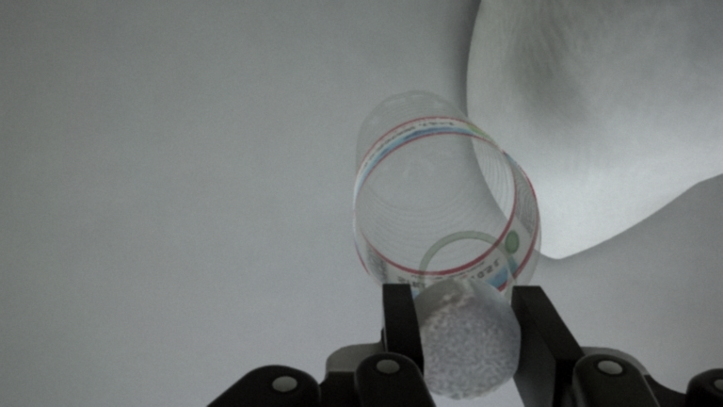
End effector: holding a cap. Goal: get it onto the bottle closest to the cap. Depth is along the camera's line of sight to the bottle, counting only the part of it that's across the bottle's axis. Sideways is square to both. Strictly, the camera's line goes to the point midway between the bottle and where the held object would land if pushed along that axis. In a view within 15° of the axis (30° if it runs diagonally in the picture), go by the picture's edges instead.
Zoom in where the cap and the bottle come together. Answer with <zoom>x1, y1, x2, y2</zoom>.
<zoom>340, 167, 580, 407</zoom>
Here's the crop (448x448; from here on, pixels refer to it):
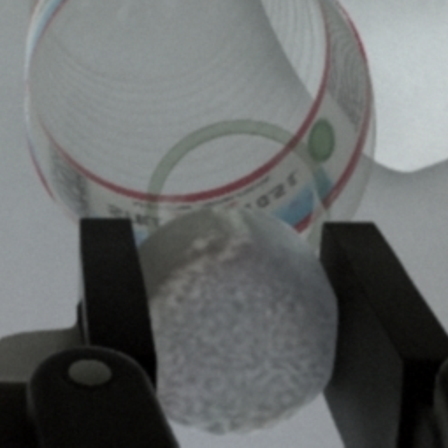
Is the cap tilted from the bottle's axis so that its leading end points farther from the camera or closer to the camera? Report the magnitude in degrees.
farther, 1°
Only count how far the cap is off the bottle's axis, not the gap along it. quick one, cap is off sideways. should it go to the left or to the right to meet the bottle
to the right
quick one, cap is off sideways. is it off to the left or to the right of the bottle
to the left
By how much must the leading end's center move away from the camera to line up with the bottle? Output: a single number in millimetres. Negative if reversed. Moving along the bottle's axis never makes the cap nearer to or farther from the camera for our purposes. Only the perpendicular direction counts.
-3
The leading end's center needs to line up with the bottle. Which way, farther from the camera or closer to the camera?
closer
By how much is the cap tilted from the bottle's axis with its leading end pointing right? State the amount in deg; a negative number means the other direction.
-1
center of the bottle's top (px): (250, 238)
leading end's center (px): (220, 302)
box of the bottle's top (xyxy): [170, 163, 329, 309]
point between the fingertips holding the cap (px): (220, 286)
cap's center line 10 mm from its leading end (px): (233, 338)
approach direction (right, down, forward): [-0.01, -0.28, 0.96]
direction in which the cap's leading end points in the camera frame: [-0.01, -0.27, 0.96]
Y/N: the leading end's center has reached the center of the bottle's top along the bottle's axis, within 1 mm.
no
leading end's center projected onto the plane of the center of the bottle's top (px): (210, 269)
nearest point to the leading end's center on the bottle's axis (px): (263, 270)
